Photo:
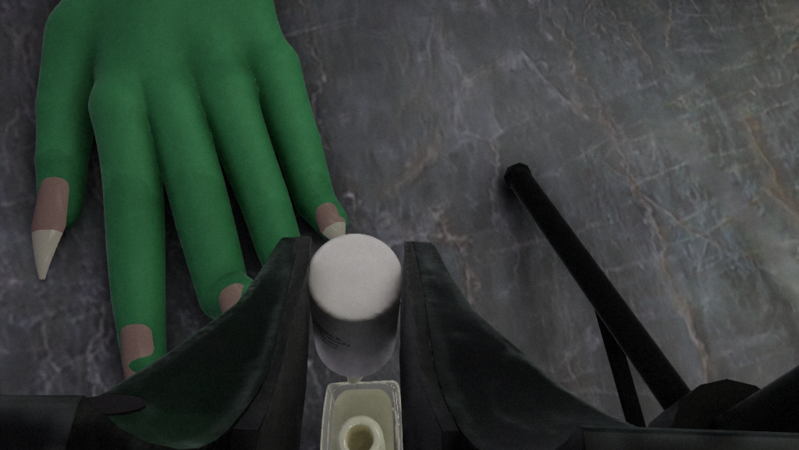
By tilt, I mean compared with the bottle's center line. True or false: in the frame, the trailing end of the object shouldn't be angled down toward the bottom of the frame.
False
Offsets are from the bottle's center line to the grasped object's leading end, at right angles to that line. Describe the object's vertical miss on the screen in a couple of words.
Too far up
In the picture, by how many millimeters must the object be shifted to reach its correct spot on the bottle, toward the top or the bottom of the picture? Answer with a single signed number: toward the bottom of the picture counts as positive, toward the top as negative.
+9 mm
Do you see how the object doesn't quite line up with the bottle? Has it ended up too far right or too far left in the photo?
It's ended up too far left.
